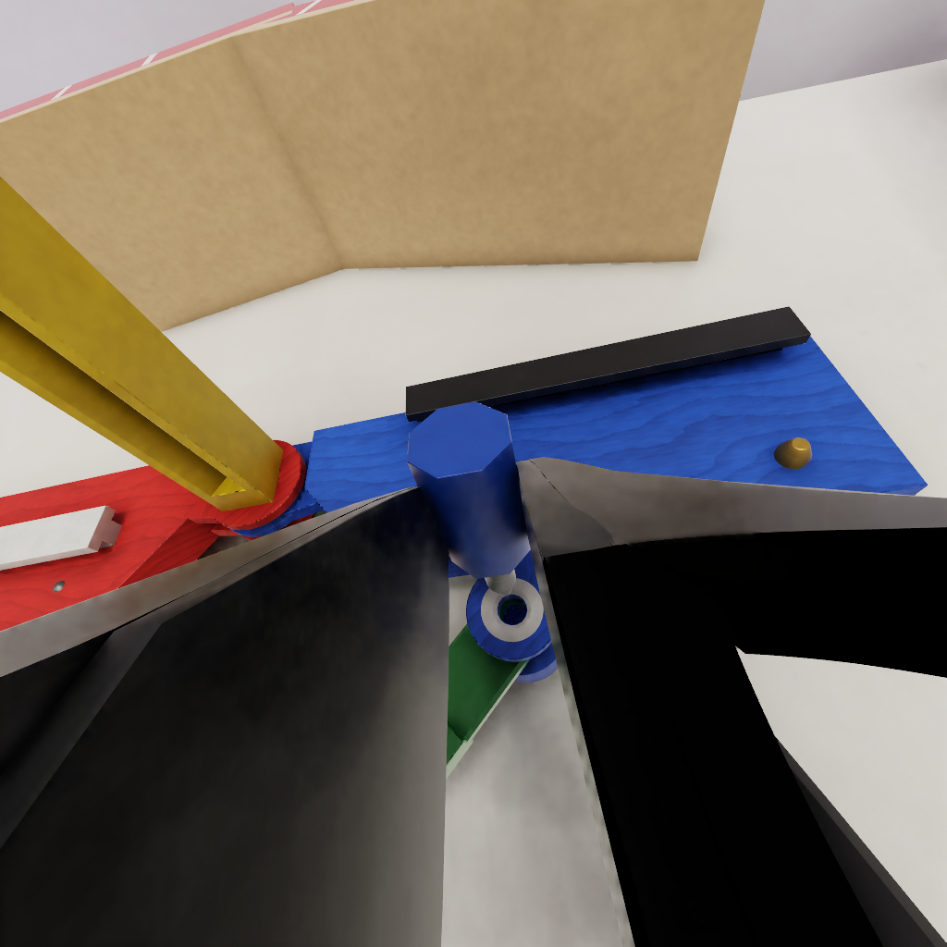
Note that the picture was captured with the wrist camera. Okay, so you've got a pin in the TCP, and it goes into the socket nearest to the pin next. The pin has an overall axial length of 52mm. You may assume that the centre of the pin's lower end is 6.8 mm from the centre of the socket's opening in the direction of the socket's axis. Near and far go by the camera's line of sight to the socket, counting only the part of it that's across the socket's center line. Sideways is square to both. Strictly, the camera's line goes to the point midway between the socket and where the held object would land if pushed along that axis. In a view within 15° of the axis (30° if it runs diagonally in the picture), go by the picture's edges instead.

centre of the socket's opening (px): [511, 608]
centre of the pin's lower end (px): [505, 592]
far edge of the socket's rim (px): [504, 593]
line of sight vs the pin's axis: 27°
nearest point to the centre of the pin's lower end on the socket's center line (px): [508, 601]
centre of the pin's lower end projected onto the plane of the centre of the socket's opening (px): [508, 599]
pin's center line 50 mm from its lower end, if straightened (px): [457, 494]
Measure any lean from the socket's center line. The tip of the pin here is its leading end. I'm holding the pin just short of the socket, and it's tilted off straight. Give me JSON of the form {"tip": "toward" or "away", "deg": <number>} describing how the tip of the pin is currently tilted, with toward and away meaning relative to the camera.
{"tip": "toward", "deg": 9}
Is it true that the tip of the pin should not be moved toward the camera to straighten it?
Yes
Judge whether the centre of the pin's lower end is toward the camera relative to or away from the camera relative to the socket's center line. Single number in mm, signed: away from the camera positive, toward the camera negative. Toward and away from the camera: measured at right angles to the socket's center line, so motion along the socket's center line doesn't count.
2
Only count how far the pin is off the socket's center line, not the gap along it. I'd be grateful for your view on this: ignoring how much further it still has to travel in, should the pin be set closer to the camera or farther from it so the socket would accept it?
closer
